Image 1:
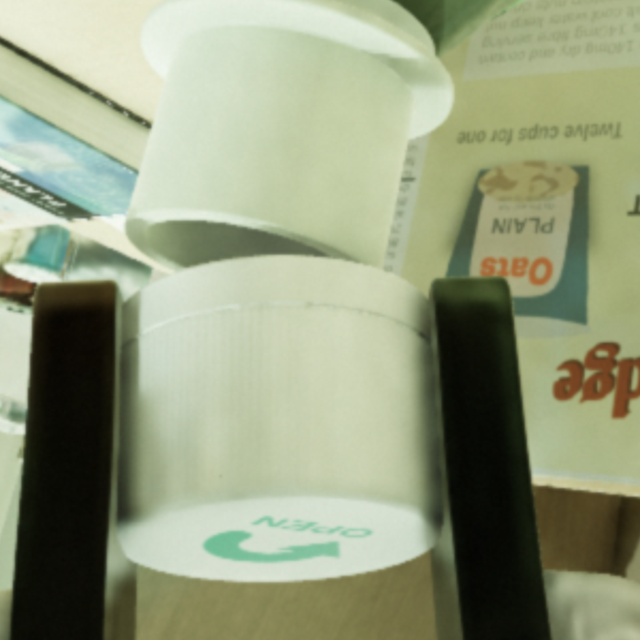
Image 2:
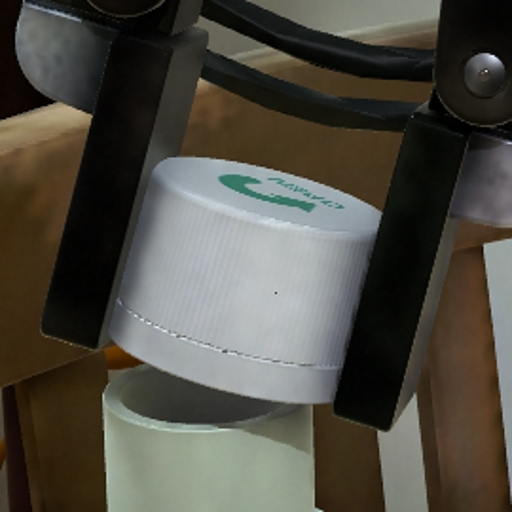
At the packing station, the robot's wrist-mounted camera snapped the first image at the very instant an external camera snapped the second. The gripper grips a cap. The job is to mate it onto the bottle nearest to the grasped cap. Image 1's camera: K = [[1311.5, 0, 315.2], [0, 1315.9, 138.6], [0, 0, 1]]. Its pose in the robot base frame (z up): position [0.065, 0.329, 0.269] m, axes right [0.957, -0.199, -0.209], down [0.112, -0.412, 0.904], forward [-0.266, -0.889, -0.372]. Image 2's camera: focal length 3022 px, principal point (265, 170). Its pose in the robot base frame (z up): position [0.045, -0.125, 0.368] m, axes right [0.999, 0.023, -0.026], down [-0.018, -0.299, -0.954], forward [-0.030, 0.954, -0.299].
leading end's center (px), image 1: (275, 325)
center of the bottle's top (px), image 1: (250, 262)
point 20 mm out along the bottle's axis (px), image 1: (200, 469)
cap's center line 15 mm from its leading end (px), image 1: (278, 479)
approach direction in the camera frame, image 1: [0.21, -0.90, 0.37]
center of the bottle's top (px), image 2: (207, 390)
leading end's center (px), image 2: (231, 358)
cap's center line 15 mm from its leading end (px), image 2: (262, 239)
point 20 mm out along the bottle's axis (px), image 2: (202, 232)
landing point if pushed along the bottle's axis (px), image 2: (232, 398)
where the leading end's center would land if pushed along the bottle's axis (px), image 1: (287, 276)
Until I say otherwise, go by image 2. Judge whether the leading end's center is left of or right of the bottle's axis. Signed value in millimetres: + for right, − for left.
+2.9
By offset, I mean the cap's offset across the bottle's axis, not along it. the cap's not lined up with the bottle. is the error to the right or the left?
to the right
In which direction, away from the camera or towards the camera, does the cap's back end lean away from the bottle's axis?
away
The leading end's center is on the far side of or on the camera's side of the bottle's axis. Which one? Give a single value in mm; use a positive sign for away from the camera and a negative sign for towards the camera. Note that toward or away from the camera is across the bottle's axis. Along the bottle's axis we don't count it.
-3.0
